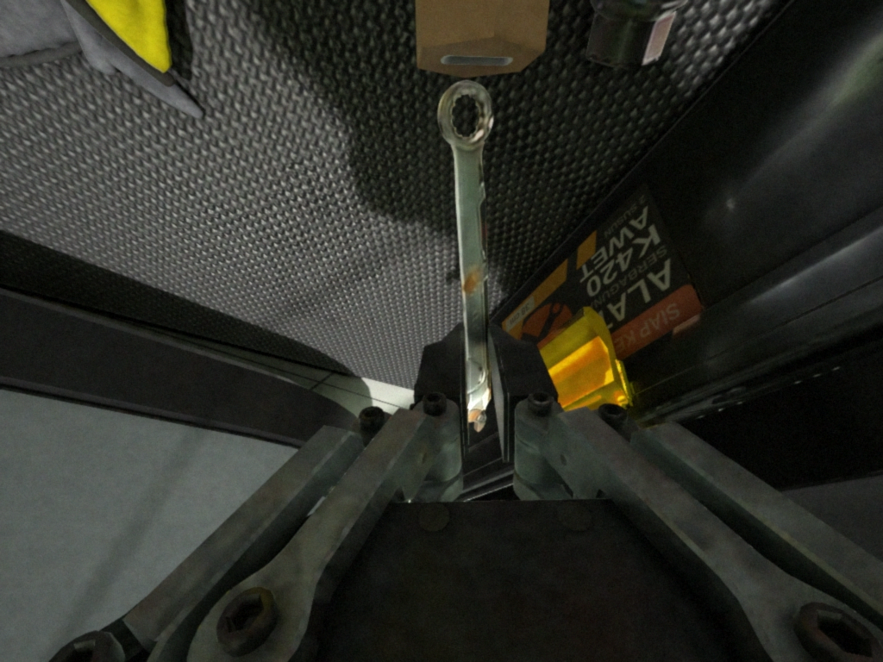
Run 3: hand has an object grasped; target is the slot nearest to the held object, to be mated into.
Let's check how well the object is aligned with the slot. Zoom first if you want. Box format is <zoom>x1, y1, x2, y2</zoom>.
<zoom>350, 0, 620, 270</zoom>
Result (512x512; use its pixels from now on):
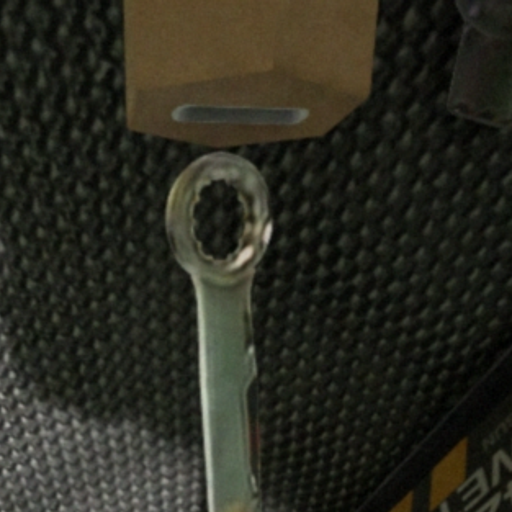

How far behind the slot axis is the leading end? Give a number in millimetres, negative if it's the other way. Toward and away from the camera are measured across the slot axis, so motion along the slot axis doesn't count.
0

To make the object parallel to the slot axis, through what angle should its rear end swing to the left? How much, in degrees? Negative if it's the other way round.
3

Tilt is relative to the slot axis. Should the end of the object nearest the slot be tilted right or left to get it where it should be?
right

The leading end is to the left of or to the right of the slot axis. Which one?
Left

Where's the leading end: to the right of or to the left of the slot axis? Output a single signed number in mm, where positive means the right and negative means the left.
-3

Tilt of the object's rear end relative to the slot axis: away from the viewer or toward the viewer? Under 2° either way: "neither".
Away

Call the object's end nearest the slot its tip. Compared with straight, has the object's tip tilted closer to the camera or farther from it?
Closer to the camera.

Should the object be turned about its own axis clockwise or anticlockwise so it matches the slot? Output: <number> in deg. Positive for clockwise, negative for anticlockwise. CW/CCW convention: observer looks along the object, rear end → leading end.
-21

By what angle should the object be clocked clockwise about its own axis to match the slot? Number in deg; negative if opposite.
-21

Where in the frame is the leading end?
[217, 153]

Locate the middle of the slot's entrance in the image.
[240, 115]

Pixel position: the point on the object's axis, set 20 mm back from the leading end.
[222, 312]

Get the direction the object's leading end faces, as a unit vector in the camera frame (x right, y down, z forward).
[-0.07, -0.86, -0.51]

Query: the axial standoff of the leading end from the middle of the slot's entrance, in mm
4

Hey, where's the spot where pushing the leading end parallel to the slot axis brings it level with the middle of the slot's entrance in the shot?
[218, 116]

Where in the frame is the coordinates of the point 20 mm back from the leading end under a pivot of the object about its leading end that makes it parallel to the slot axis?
[214, 313]
